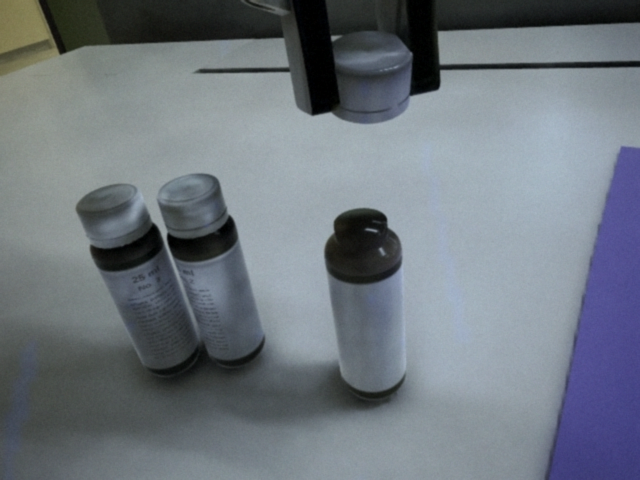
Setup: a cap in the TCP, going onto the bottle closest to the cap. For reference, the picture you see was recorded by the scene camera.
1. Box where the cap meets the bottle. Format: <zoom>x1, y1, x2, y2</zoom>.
<zoom>210, 40, 480, 310</zoom>
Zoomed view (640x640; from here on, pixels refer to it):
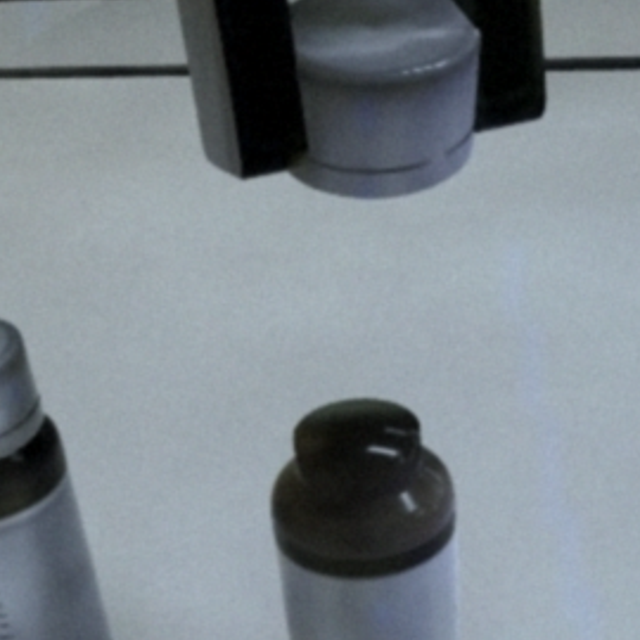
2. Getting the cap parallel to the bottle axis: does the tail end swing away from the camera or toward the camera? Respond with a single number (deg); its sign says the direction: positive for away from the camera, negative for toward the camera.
14
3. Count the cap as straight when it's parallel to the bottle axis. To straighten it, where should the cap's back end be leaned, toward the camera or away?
It should be leaned away from the camera.
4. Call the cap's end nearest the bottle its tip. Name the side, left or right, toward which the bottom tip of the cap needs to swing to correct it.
right
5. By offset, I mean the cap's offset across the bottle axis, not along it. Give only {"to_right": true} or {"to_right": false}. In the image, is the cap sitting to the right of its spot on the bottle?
{"to_right": true}
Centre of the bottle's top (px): (356, 431)
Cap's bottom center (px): (373, 142)
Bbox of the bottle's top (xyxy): [292, 398, 420, 467]
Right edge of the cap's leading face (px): (473, 137)
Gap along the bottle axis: 3.61 cm
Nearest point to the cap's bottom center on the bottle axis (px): (332, 149)
